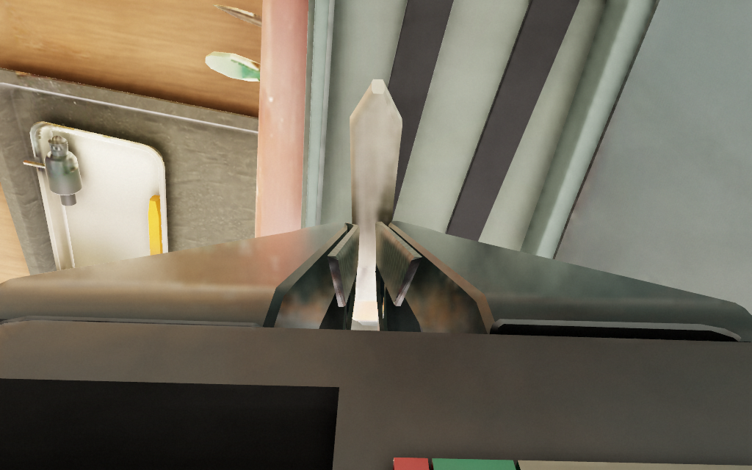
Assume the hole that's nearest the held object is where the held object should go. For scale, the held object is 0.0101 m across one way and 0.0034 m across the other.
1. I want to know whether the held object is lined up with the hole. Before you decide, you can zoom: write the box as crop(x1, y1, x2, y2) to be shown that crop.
crop(310, 260, 410, 360)
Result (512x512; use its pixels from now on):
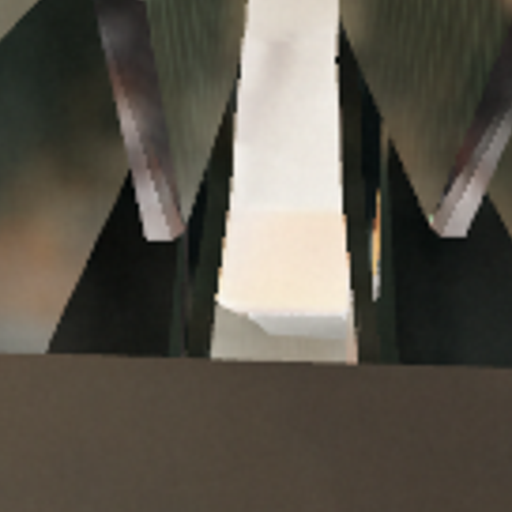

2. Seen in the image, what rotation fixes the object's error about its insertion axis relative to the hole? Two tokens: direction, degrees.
clockwise 4

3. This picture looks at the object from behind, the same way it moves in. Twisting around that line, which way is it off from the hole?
Counterclockwise.

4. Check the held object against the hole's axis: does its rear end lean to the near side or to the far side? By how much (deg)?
6 degrees to the far side

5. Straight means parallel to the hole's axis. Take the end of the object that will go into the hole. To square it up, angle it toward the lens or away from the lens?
Away from the lens
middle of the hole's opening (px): [337, 305]
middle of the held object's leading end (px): [289, 287]
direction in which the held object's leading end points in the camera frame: [-0.04, 0.55, 0.83]
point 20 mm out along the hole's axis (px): [348, 199]
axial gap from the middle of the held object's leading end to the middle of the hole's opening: 5 mm
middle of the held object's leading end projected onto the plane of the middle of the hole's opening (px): [288, 311]
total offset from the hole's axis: 3 mm
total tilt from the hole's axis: 6 degrees
